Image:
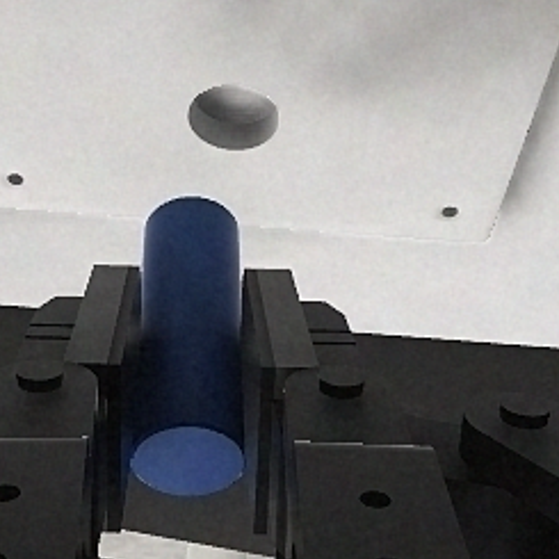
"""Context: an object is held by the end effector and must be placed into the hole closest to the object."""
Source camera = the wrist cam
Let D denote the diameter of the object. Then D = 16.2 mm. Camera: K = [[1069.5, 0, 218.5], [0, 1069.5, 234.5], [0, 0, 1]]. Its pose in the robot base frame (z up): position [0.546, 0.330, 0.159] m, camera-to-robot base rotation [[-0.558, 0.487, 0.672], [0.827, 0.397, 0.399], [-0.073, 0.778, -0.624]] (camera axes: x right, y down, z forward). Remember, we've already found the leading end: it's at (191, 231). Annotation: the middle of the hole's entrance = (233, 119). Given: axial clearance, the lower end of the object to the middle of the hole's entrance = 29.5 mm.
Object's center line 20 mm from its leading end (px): (190, 313)
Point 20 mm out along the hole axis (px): (226, 198)
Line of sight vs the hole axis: 45°
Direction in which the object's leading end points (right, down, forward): [-0.01, -0.65, 0.76]
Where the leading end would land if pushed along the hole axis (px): (205, 110)
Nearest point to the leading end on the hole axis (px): (222, 239)
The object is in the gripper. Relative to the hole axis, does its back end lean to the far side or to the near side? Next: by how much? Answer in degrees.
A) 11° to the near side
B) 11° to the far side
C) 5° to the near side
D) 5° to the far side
A
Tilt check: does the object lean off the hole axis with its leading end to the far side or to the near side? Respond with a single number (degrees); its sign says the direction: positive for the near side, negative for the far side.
-11
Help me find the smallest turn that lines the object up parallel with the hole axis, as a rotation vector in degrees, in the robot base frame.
[-2, 12, 0]
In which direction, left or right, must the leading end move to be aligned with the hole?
Right
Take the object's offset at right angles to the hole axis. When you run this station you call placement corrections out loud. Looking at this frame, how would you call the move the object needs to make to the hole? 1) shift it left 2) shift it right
2
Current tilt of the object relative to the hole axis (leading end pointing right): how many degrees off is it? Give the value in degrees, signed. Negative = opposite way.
-4
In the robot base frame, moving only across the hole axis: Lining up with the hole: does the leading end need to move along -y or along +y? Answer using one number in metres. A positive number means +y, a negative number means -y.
+0.005
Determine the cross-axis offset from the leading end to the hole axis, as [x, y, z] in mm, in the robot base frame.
[-1.5, 5.4, 0.0]
